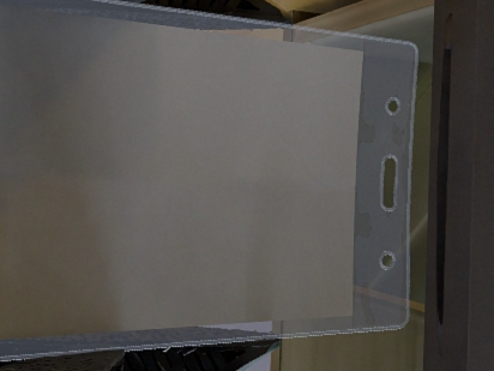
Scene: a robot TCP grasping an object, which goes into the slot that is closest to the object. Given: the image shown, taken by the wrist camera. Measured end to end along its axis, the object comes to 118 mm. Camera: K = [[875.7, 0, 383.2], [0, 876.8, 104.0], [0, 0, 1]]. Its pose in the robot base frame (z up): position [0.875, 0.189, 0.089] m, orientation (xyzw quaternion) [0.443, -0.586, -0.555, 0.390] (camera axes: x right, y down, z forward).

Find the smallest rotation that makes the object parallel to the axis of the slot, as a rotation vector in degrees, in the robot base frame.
[0, 0, 5]
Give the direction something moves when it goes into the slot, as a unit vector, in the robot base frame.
[-0.73, -0.69, 0.00]
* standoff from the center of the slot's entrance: 9.4 mm
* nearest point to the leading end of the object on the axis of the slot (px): [412, 181]
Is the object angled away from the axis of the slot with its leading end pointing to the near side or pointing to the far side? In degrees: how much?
far side, 5 degrees
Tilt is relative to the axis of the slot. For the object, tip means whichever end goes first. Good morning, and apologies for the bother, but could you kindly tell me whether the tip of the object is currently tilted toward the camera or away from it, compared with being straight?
Away
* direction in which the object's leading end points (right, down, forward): [0.83, 0.08, 0.55]
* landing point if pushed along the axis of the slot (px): [442, 184]
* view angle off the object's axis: 54 degrees
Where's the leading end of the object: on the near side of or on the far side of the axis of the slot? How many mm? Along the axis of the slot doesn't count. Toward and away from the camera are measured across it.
near side, 0.1 mm
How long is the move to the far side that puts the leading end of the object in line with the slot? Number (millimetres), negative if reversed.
+0.1
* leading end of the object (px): [412, 183]
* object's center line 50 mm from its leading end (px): [238, 178]
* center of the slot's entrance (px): [442, 181]
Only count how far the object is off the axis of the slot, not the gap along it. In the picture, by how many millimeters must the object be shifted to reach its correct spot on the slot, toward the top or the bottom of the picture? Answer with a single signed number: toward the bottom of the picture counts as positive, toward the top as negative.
-0.7 mm
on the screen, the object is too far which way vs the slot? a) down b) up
a
